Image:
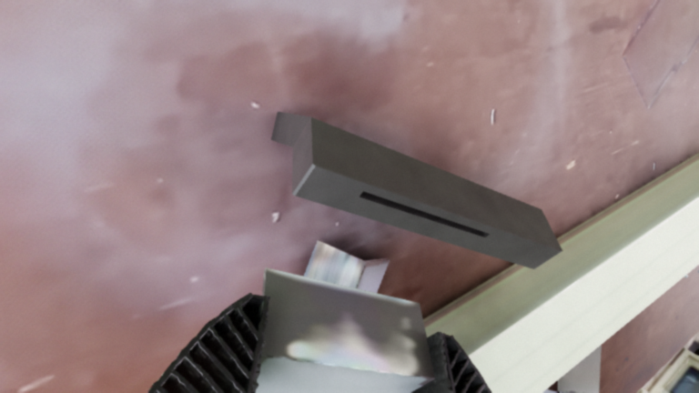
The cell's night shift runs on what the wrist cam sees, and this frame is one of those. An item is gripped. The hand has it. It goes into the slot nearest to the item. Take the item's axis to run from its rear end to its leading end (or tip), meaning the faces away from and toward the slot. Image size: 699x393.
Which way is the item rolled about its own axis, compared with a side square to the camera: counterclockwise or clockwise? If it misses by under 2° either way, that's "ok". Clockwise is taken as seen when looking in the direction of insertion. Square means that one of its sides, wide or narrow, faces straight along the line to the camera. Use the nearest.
Clockwise
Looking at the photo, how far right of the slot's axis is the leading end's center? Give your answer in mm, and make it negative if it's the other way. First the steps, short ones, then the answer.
Leading end at x=348, y=287, slot at x=429, y=216
Gap along the axis ≈ 24.3 mm
Pushed straight in, it lands at x=342, y=228
Its miss has a component of 87.2 px left
Scale that way ≈ 2.76 px/mm
Offset = 87.2 / 2.76 = 31.6 mm
=> -31.6
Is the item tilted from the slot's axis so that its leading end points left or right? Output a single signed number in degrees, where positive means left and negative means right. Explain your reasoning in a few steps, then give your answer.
Leading end at x=348, y=287
20 mm back along its center line: x=353, y=348
If it were straight, that would be at x=353, y=348
The difference has a component of 0.3 px left
At about 3.39 px/mm, that's 0.3 / 3.39 = 0.1 mm
Its rear end leans asin(0.1 / 20) = 0° that way
=> 0
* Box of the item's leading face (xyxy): [263, 267, 419, 305]
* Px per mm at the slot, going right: 2.8
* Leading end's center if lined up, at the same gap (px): x=444, y=275
